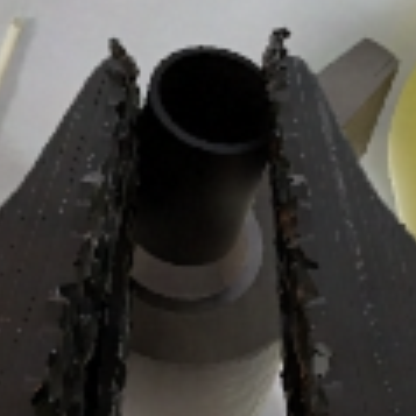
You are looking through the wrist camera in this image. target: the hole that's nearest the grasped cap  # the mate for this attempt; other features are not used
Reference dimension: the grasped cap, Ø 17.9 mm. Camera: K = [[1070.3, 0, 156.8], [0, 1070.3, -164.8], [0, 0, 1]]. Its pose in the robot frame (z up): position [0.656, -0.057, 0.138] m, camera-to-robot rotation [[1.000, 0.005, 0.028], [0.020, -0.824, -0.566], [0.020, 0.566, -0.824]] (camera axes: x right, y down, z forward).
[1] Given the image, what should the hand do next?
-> Move the grasped cap 2 mm nearer to the camera. Then guide it straight in.
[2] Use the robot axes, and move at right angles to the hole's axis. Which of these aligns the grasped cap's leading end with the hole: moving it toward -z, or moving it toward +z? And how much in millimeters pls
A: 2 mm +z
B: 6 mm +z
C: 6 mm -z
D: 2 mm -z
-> A
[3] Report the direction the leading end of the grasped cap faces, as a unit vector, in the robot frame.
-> [-0.16, -0.99, 0.00]
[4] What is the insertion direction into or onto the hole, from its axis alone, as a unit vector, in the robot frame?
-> [-0.13, -0.99, 0.00]
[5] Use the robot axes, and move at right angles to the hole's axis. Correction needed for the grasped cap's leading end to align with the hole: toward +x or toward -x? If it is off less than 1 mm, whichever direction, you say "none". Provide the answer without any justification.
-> none
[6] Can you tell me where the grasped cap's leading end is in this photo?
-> (180, 214)
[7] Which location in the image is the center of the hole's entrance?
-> (180, 234)
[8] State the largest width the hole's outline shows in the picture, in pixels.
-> 141
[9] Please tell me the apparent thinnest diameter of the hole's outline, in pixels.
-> 119
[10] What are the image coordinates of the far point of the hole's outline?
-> (193, 179)
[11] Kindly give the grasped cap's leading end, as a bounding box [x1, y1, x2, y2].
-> [118, 163, 241, 271]
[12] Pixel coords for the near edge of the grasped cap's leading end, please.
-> (166, 268)
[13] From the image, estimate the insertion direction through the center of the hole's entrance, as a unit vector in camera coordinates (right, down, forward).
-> [-0.15, 0.82, 0.56]
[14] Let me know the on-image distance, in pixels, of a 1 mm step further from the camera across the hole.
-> 6.0
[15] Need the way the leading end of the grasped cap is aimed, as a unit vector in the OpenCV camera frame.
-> [-0.18, 0.81, 0.56]
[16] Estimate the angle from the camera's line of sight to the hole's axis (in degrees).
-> 36
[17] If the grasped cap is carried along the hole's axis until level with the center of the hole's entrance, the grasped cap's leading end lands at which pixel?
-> (178, 222)
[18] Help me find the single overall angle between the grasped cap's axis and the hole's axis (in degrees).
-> 2
